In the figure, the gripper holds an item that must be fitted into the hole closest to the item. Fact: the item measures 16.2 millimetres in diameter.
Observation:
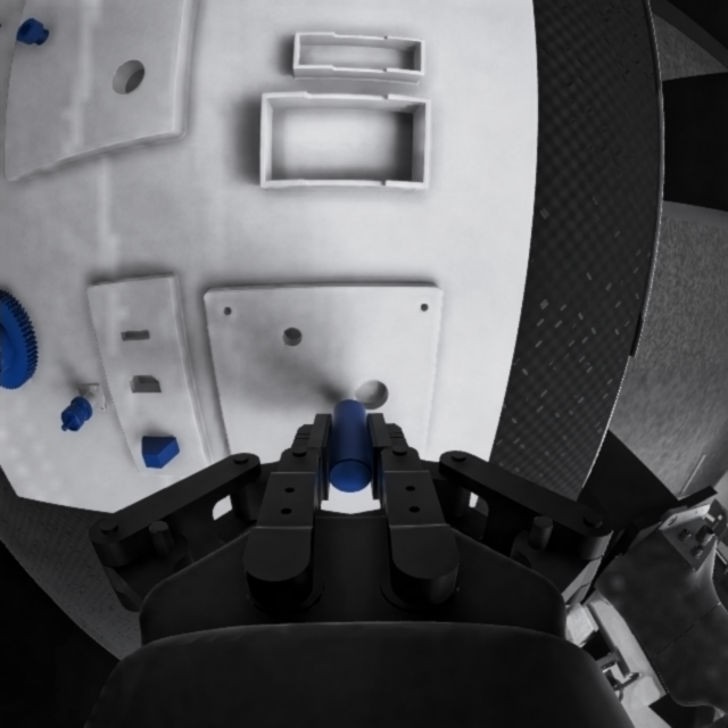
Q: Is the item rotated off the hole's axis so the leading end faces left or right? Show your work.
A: Leading end at [349, 413]
30 mm back along its center line: [349, 448]
If it were straight, that would be at [355, 452]
The difference has a component of 4.4 px left
At about 2.41 px/mm, that's 4.4 / 2.41 = 1.8 mm
Its back end leans asin(1.8 / 30) = 3° that way, so its leading end points right
Answer: right
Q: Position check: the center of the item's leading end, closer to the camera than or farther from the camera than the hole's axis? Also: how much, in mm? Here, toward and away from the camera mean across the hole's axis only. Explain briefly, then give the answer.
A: Leading end at [349, 413], hole at [371, 395]
Gap along the axis ≈ 8.9 mm
Pushed straight in, it lands at [347, 404]
Its miss has a component of 4.1 px farther from the camera
Scale that way ≈ 1.69 px/mm
Offset = 4.1 / 1.69 = 2.4 mm
Answer: farther, 2.4 mm
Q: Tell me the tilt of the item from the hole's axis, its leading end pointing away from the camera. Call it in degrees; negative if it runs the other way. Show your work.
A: If it were straight, the item would be seen about 33° from end-on
It's seen about 29° from end-on
Its back end leans 33 - 29 = 4° closer to the camera, so its leading end points farther from the camera
Answer: 4
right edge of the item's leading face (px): [365, 411]
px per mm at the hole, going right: 2.0
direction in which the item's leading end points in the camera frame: [-0.04, -0.35, 0.93]
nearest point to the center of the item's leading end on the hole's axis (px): [373, 404]
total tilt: 6°
